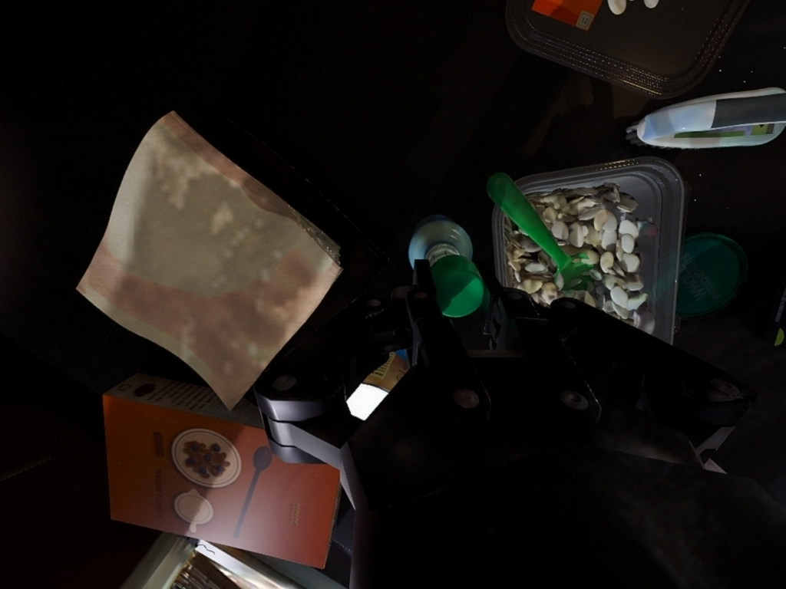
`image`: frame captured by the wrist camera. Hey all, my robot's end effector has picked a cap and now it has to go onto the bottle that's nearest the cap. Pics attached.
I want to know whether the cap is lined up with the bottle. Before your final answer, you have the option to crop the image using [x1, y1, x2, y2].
[400, 230, 500, 330]
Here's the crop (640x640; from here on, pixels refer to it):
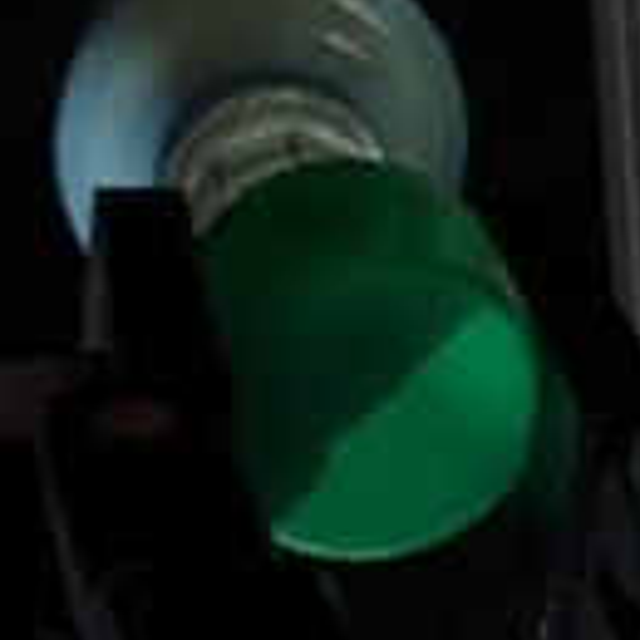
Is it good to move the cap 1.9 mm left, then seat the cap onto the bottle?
Not yet. Tilt the cap's back end 5° left and 11° up in the image, pivoting on its leading end. Then make that move, and push it straight on.
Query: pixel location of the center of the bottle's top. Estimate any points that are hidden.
[294, 272]
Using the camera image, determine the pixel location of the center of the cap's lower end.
[332, 306]
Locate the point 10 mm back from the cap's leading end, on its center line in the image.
[354, 363]
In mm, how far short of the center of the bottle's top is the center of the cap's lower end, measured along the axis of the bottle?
Unclear when looking along the axis: probably 4 to 23 mm. A look from the side would settle it.
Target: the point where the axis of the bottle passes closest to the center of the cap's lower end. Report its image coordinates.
[307, 317]
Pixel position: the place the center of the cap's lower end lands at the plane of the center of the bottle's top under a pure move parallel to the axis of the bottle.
[317, 261]
